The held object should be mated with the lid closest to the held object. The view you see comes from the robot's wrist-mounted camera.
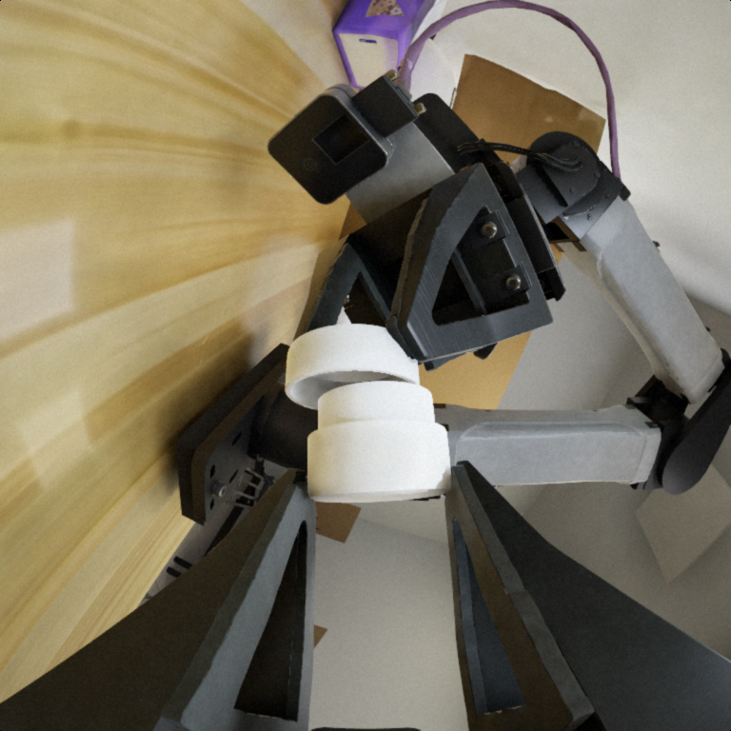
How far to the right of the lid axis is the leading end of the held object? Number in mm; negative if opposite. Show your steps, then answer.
Leading end at (375, 402), lid at (352, 394)
Gap along the axis ≈ 1.5 mm
Pushed straight in, it lands at (374, 396)
Its miss has a component of 22.3 px to the right
Scale that way ≈ 3.97 px/mm
Offset = 22.3 / 3.97 = 5.6 mm
So: 5.6
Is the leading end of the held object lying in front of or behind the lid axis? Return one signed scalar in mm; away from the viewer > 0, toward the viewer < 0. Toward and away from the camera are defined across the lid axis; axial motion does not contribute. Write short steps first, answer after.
Leading end at (375, 402), lid at (352, 394)
Gap along the axis ≈ 1.5 mm
Pushed straight in, it lands at (374, 396)
Its miss has a component of 2.5 px away from the viewer
Scale that way ≈ 1.28 px/mm
Offset = 2.5 / 1.28 = 2.0 mm
So: 2.0
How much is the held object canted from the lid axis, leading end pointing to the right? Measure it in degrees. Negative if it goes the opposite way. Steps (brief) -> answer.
Leading end at (375, 402)
20 mm back along its center line: (379, 481)
If it were straight, that would be at (377, 481)
The difference has a component of 1.6 px to the right
At about 4.2 px/mm, that's 1.6 / 4.2 = 0.4 mm
Its back end leans asin(0.4 / 20) = 1° that way, so its leading end points to the left
So: -1
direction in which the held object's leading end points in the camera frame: [-0.05, -0.91, 0.41]
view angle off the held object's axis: 72°
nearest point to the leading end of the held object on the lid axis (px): (352, 400)
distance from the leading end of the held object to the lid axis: 5.9 mm
